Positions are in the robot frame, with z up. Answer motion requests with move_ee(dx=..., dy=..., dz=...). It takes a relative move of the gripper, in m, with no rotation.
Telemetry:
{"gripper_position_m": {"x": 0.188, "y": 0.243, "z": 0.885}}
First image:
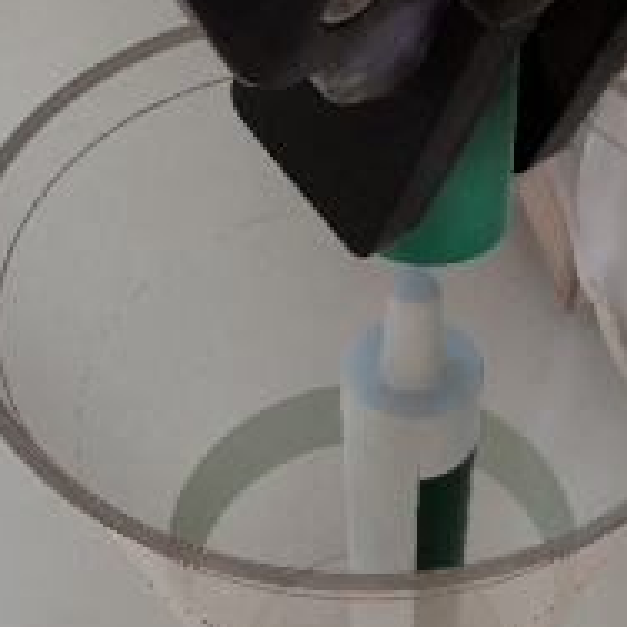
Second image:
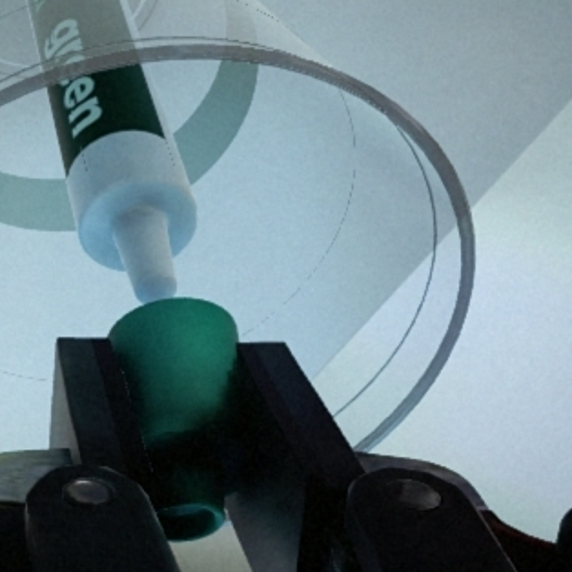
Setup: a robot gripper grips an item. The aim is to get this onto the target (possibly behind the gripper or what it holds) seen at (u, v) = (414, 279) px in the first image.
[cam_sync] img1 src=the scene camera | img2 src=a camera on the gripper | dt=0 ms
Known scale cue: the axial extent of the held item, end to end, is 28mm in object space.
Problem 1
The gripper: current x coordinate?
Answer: 0.188 m
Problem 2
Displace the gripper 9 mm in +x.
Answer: move_ee(dx=0.009, dy=0.000, dz=0.000)
